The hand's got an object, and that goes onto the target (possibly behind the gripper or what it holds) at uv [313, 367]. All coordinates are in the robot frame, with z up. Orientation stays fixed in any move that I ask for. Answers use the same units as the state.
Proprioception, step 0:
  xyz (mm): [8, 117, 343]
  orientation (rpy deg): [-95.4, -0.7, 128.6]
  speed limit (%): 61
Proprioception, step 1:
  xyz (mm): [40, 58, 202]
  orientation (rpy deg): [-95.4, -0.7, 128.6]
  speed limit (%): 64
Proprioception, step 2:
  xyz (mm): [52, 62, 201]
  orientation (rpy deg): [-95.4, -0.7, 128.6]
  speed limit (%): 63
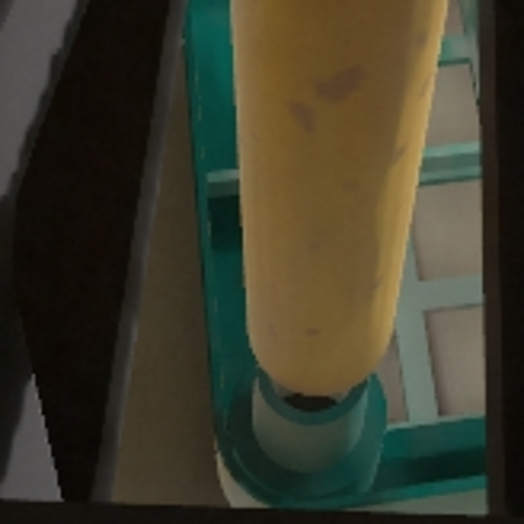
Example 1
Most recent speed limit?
63%

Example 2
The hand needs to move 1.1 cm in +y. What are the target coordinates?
[52, 73, 201]
